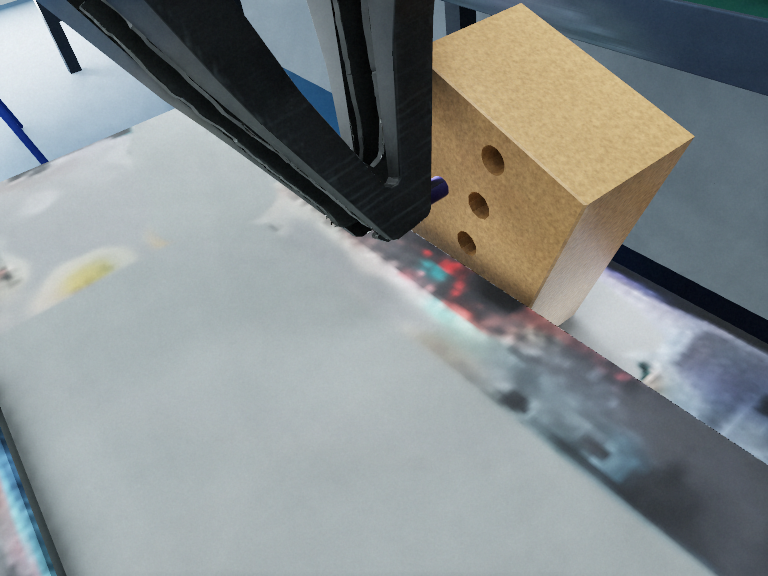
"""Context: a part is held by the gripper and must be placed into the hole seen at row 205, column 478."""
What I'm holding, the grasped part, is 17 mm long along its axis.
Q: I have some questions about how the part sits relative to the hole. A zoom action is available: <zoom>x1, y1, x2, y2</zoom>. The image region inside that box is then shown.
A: <zoom>390, 110, 540, 260</zoom>
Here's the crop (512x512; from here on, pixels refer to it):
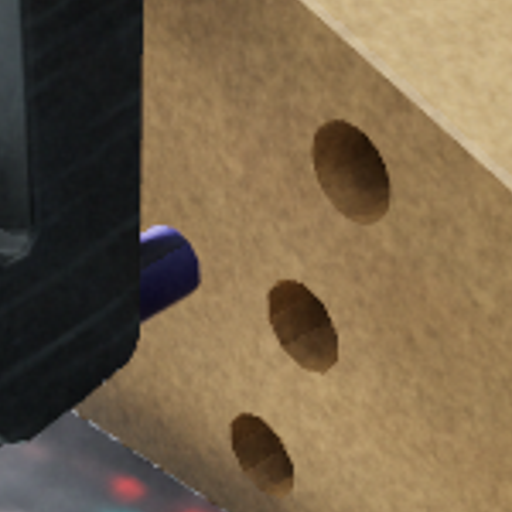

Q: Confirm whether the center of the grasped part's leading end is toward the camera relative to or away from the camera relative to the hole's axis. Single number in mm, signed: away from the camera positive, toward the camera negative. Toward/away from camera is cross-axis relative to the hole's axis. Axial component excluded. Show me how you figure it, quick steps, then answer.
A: Leading end at (180, 256), hole at (302, 326)
Gap along the axis ≈ 6.8 mm
Pushed straight in, it lands at (259, 212)
Its miss has a component of 17.4 px toward the camera
Scale that way ≈ 8.4 px/mm
Offset = 17.4 / 8.4 = 2.1 mm
Final answer: -2.1

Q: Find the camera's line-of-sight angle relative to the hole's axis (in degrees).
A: 57

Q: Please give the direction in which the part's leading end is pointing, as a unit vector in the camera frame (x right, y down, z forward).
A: [0.79, -0.50, 0.35]

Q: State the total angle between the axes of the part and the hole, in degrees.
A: 1
